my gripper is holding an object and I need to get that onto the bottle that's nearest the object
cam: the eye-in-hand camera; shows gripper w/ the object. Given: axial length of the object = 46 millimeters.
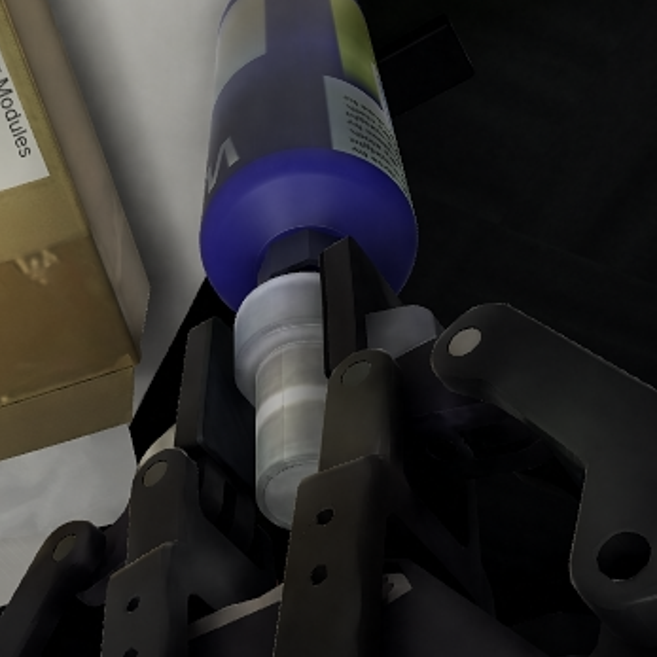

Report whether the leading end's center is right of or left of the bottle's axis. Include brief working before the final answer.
Leading end at (305, 328), bottle at (311, 304)
Gap along the axis ≈ 11.2 mm
Pushed straight on, it lands at (303, 296)
Its miss has a component of 7.6 px left
Scale that way ≈ 4.69 px/mm
Offset = 7.6 / 4.69 = 1.6 mm
Final answer: Left
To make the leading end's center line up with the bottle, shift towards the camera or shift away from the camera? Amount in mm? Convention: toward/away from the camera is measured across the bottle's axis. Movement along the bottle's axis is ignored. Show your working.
Leading end at (305, 328), bottle at (311, 304)
Gap along the axis ≈ 11.2 mm
Pushed straight on, it lands at (303, 296)
Its miss has a component of 8.2 px towards the camera
Scale that way ≈ 3.79 px/mm
Offset = 8.2 / 3.79 = 2.2 mm
Final answer: Away, 2.2 mm
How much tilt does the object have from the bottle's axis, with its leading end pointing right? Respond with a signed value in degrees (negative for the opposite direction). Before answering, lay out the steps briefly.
Leading end at (305, 328)
30 mm back along its center line: (310, 433)
If it were straight, that would be at (310, 430)
The difference has a component of 0.4 px left
At about 5.58 px/mm, that's 0.4 / 5.58 = 0.1 mm
Its back end leans asin(0.1 / 30) = 0° that way
Final answer: 0
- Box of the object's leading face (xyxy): [234, 270, 376, 381]
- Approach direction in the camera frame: [0.01, -0.59, 0.80]
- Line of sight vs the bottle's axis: 36°
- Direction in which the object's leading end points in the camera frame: [0.01, -0.61, 0.79]
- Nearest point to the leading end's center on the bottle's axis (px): (313, 336)
